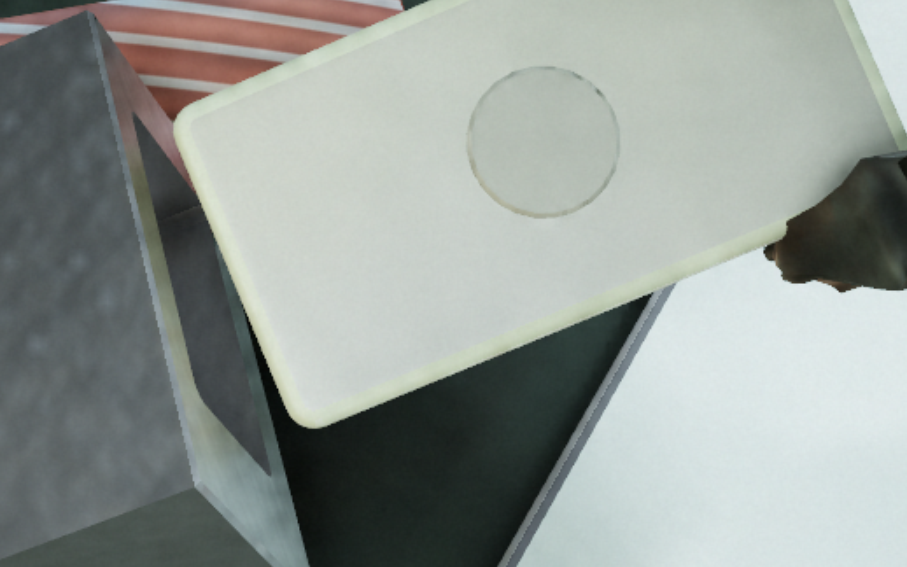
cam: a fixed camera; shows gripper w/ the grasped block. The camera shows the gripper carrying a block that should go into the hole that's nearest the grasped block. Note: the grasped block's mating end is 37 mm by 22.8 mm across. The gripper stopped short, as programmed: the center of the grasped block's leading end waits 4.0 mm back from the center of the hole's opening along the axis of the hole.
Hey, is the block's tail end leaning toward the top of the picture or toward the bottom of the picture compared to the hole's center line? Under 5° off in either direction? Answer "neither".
neither
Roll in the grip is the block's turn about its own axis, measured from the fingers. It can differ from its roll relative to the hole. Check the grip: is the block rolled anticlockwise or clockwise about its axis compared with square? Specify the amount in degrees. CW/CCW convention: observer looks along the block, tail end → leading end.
13° anticlockwise
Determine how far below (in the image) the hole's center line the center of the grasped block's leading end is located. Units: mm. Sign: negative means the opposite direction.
-0.3
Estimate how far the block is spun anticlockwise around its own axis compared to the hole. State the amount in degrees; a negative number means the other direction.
29
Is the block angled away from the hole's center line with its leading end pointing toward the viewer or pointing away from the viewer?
toward
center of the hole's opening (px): (201, 292)
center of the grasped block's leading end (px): (233, 277)
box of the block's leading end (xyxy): [164, 116, 297, 432]
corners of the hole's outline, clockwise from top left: (129, 105), (204, 206), (274, 482), (197, 396)
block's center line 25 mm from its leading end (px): (445, 192)
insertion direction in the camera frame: [-0.92, 0.36, 0.16]
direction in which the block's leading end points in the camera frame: [-0.93, 0.37, 0.01]
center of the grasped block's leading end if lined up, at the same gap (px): (235, 279)
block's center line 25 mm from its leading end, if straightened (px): (446, 195)
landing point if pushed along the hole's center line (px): (199, 290)
